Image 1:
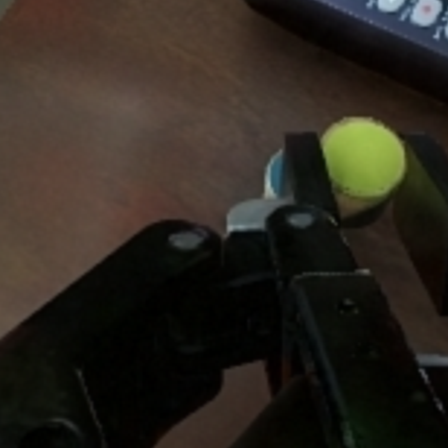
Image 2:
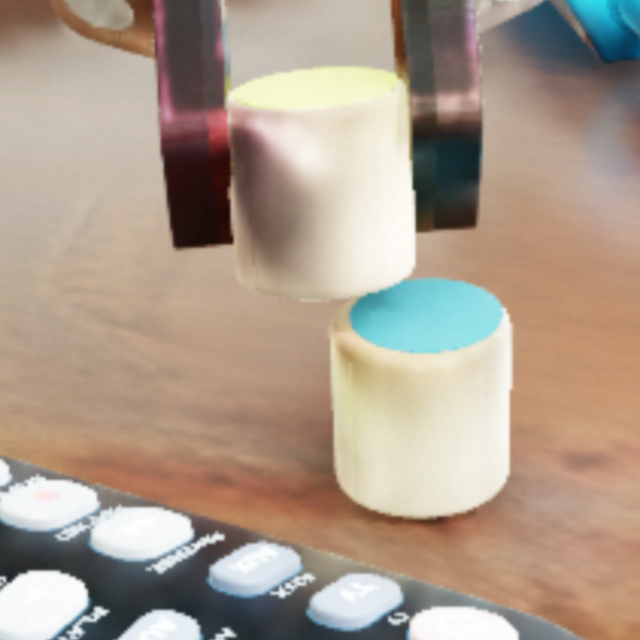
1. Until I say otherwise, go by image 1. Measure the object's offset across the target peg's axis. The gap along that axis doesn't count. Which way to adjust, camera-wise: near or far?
Far.
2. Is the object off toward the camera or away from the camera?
toward the camera
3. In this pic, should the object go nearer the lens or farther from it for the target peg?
Farther
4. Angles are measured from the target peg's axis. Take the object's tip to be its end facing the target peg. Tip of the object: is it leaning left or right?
Left.
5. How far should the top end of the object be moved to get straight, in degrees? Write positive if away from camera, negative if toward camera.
+8°
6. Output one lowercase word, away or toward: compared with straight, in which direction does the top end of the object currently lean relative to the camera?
toward
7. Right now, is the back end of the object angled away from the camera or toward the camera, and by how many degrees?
Toward the camera, 8 degrees
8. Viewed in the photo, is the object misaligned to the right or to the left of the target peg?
Right
